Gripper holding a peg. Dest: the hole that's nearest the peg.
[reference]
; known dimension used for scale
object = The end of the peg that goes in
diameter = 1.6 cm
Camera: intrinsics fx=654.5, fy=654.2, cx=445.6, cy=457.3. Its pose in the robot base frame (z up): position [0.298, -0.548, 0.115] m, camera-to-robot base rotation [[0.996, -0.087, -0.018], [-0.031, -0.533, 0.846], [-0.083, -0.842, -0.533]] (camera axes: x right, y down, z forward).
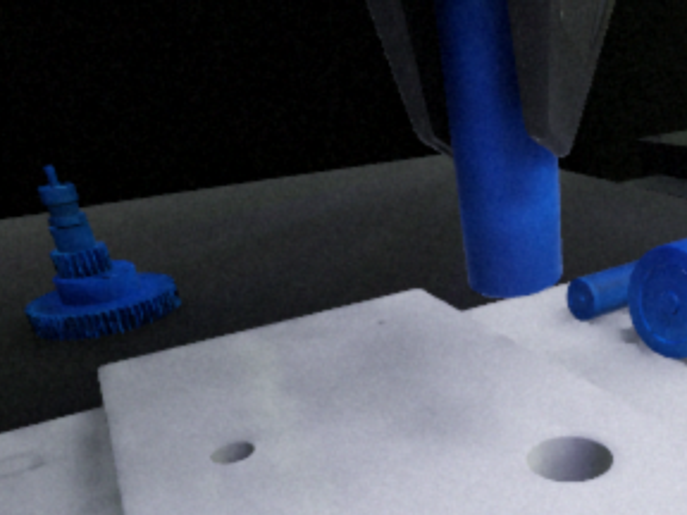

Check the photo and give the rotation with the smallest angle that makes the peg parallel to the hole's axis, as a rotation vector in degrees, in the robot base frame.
[-5, 3, 0]
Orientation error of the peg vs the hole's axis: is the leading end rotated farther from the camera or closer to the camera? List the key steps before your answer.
If it were straight, the peg would be seen about 73° from end-on
It's seen about 68° from end-on
Its tail end leans 73 - 68 = 5° closer to the camera, so its leading end points farther from the camera
=> Farther
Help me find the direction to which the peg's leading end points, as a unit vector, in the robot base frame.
[0.06, 0.08, -1.00]
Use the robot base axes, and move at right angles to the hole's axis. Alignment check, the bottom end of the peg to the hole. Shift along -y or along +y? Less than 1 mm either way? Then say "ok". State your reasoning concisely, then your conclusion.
Move right ≈ 9.8 mm, along [0.99, -0.15, 0.00]
Move farther from the camera ≈ -0.2 mm, along [0.15, 0.99, 0.00]
y: 9.8 × -0.15 + -0.2 × 0.99 = -1.7 mm
=> -y
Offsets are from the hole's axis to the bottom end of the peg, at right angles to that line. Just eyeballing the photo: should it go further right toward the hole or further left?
It should go further right.
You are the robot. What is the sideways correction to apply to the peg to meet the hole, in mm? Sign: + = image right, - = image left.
+9.8 mm
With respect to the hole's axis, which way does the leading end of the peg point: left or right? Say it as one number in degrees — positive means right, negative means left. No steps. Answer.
2
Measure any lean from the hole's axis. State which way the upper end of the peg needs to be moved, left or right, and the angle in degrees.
Right, 2 degrees
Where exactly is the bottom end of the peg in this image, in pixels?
[514, 279]
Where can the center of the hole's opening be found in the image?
[568, 457]
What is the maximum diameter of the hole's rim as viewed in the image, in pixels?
86 px
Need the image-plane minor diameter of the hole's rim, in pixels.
45 px
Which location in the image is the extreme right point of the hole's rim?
[612, 457]
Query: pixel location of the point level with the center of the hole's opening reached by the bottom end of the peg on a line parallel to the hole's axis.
[519, 456]
